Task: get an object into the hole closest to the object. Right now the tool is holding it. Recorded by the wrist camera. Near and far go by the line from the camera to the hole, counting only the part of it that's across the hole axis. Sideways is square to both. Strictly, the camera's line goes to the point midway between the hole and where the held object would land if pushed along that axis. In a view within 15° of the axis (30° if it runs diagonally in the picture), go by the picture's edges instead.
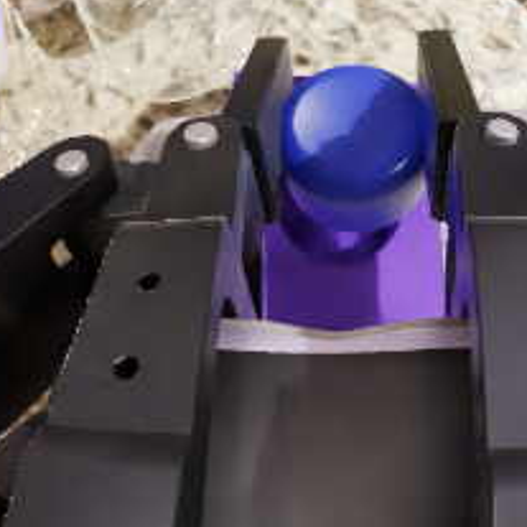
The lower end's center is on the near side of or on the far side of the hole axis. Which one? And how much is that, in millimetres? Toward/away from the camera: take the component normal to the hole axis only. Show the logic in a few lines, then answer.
Lower end at (357, 166), hole at (340, 201)
Gap along the axis ≈ 20.9 mm
Pushed straight in, it lands at (344, 191)
Its miss has a component of 10.9 px to the far side
Scale that way ≈ 3.67 px/mm
Offset = 10.9 / 3.67 = 3.0 mm
=> far side, 3.0 mm
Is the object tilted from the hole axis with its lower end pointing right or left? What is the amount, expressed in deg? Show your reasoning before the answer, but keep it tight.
Lower end at (357, 166)
20 mm back along its center line: (351, 118)
If it were straight, that would be at (374, 132)
The difference has a component of 26.9 px left
At about 5.39 px/mm, that's 26.9 / 5.39 = 5.0 mm
Its back end leans asin(5.0 / 20) = 14° that way, so its lower end points right
=> right, 14°
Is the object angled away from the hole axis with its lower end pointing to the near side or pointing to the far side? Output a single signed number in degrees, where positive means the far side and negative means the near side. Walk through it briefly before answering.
Lower end at (357, 166)
20 mm back along its center line: (351, 118)
If it were straight, that would be at (374, 132)
The difference has a component of 3.9 px to the far side
At about 4.87 px/mm, that's 3.9 / 4.87 = 0.8 mm
Its back end leans asin(0.8 / 20) = 2° that way, so its lower end points to the near side
=> -2
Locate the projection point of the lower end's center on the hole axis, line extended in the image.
(352, 178)
